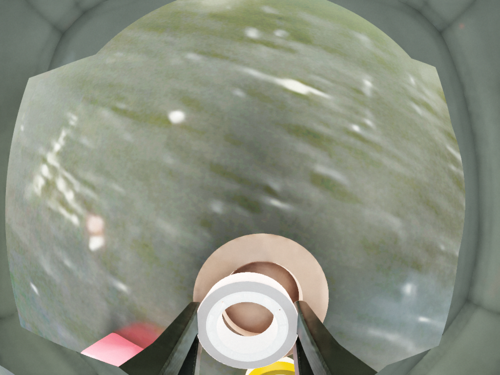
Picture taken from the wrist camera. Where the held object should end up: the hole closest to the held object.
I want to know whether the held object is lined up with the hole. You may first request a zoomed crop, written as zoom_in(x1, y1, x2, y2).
zoom_in(130, 165, 340, 375)
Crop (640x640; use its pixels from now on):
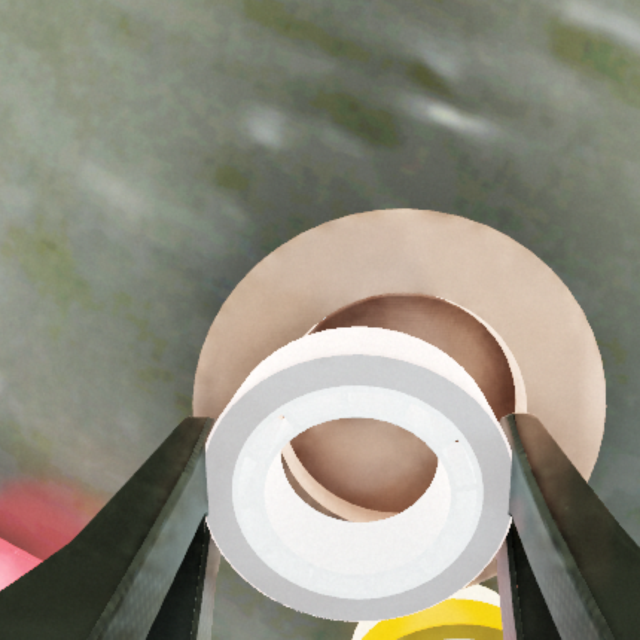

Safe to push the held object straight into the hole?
Not yet. Tilt the held object's back end 7 deg up in the image, pivoting on its leading end. Move the held object 7.2 mm right and 4.0 mm up in the image. Then guide it straight in.
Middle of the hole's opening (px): [401, 415]
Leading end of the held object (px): [359, 455]
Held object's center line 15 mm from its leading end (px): [357, 493]
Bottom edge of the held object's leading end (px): [360, 567]
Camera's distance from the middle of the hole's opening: 12.8 cm
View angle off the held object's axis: 22 deg
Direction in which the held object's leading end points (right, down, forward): [0.01, 0.18, 0.98]
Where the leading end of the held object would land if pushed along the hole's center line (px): [361, 436]
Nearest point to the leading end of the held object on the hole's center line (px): [405, 432]
